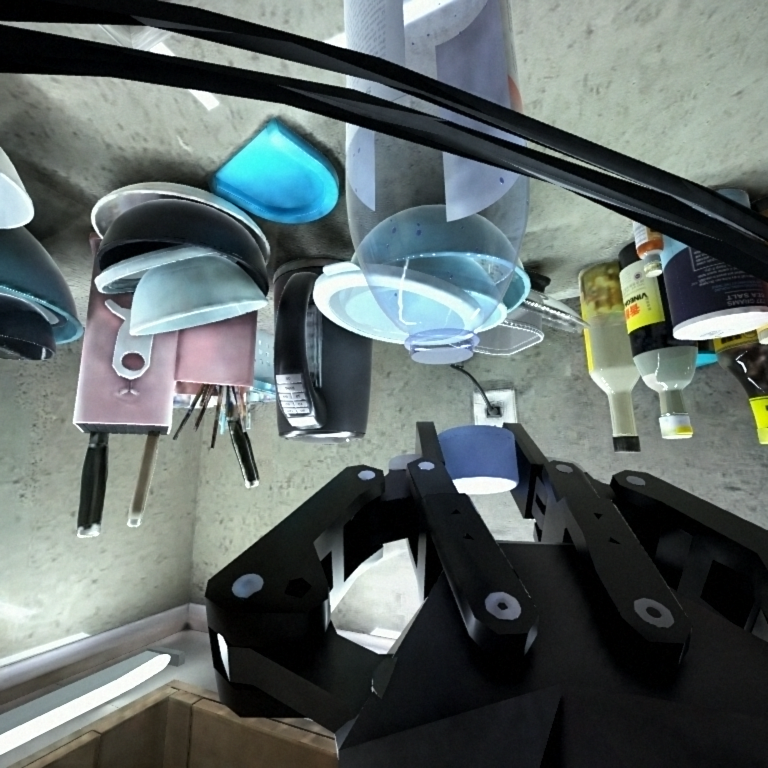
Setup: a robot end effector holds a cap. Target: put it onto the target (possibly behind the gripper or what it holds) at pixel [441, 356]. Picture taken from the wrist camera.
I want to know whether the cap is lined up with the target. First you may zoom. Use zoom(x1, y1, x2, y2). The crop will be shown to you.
zoom(360, 310, 570, 520)
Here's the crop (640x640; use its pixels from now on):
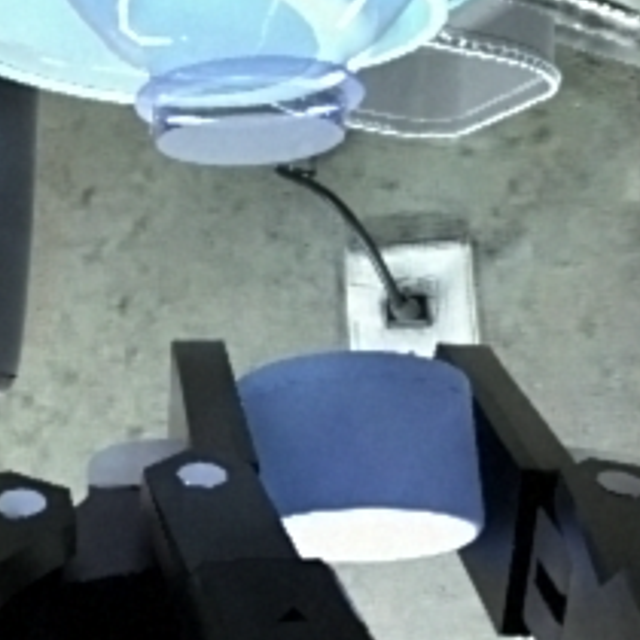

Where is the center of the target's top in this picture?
(249, 141)

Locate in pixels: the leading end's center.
(346, 391)

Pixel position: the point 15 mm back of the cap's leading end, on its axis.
(356, 508)

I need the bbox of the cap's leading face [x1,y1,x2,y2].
[228, 349, 469, 427]

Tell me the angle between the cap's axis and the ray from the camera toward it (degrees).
71°

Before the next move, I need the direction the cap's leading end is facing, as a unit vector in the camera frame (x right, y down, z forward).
[0.02, -0.89, 0.45]

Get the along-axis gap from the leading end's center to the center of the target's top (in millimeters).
33.5 mm

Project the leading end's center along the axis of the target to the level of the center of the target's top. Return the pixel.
(331, 139)

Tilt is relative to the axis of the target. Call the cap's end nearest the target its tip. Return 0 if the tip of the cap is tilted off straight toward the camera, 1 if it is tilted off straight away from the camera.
1

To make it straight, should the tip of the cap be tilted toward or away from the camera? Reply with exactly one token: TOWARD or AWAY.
TOWARD

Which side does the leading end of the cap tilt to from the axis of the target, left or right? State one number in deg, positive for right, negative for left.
-1

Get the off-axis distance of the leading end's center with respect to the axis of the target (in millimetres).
10.9 mm
